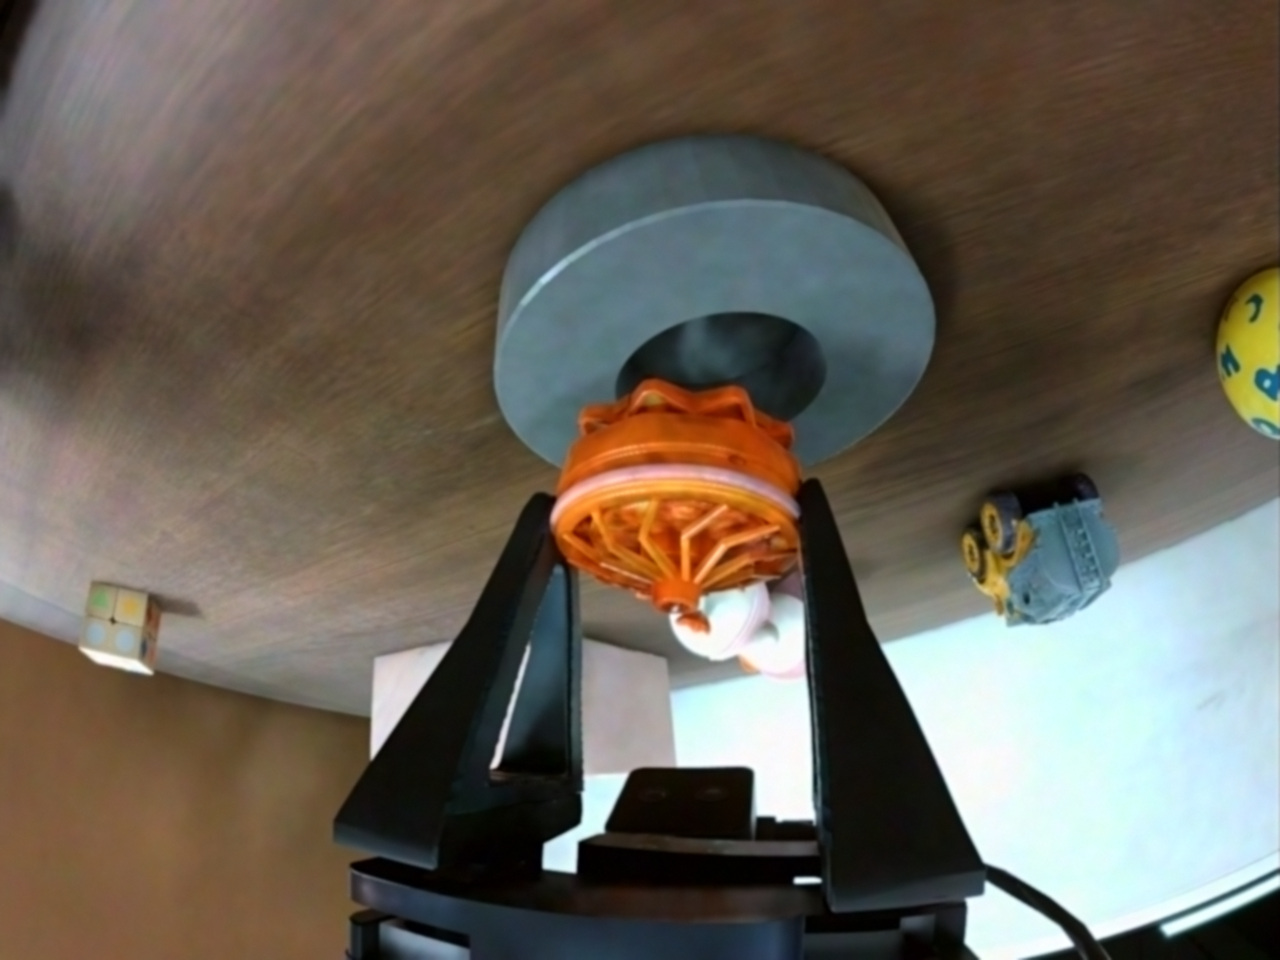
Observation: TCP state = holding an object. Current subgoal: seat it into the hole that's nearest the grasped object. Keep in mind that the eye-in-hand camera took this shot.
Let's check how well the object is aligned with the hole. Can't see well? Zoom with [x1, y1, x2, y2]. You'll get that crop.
[380, 180, 920, 720]
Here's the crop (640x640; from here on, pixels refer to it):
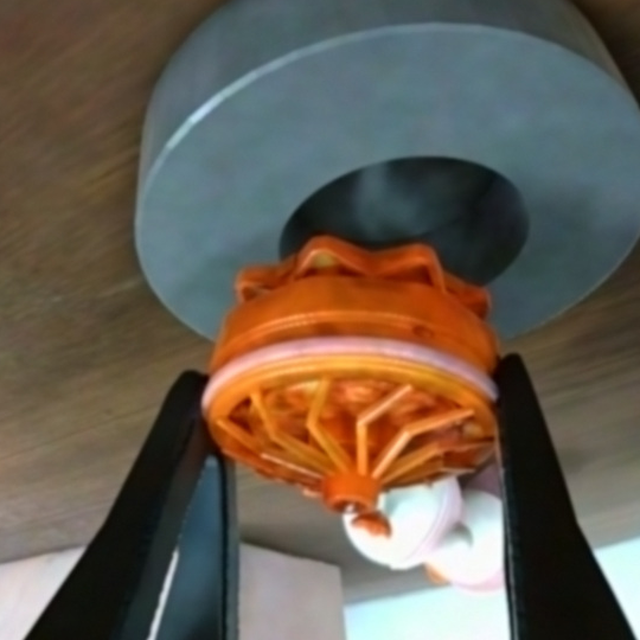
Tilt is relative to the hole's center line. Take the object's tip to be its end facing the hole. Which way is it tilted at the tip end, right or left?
right
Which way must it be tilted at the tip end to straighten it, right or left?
left
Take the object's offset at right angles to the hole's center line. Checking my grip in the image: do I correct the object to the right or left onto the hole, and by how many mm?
Right, 11.7 mm
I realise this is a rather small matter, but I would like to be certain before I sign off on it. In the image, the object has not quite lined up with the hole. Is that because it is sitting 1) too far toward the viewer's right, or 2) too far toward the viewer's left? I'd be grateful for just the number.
2
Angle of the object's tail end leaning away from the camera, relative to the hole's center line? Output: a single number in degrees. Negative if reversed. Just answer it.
-4
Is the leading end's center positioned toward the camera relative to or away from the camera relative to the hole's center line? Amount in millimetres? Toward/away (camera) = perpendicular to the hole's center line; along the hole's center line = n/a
6.4 mm toward
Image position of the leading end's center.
(358, 320)
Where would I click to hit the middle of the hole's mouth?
(406, 246)
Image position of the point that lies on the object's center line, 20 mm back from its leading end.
(354, 417)
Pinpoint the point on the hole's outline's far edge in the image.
(413, 311)
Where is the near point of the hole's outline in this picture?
(395, 158)
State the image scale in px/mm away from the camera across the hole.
2.9
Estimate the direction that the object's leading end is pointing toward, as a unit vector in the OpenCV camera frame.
[0.07, -0.85, 0.51]
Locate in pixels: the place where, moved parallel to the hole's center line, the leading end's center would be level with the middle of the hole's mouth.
(346, 237)
